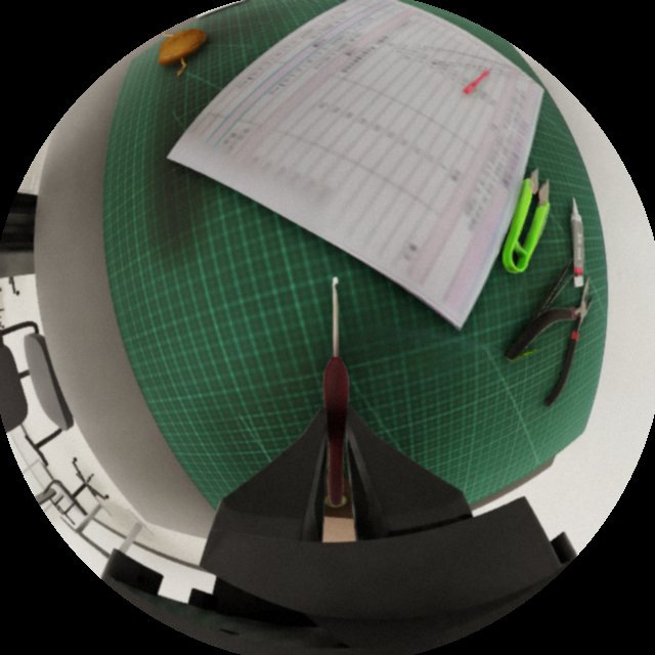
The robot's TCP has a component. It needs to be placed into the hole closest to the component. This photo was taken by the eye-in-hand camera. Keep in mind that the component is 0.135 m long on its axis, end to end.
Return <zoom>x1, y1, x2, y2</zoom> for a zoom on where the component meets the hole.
<zoom>290, 440, 400, 550</zoom>
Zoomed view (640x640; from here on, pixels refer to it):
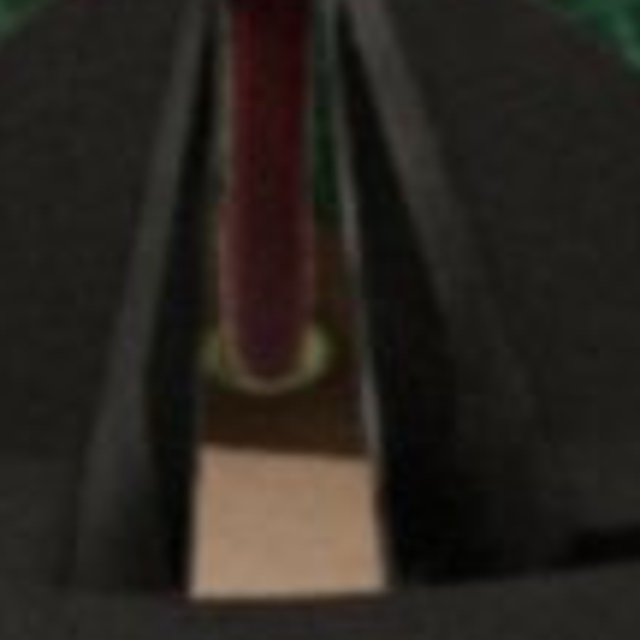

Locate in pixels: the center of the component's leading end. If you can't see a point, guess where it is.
[267, 374]

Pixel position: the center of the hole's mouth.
[267, 351]

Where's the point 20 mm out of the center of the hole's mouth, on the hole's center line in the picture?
[269, 247]

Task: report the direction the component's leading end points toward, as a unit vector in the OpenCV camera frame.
[0.01, 0.99, 0.15]

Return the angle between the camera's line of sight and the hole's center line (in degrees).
35.6

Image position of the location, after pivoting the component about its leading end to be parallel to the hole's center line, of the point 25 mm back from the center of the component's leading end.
[270, 238]

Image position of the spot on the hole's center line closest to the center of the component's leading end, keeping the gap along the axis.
[267, 338]

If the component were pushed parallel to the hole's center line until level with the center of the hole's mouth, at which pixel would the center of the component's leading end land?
[266, 388]

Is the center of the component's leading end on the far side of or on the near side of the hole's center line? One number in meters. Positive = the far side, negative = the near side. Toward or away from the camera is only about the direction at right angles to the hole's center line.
-0.0054

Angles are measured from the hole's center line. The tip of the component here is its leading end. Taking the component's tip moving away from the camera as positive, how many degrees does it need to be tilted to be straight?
3.4°

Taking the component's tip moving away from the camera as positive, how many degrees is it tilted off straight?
-3.4°

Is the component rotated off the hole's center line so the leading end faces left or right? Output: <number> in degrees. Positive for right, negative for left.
0.5
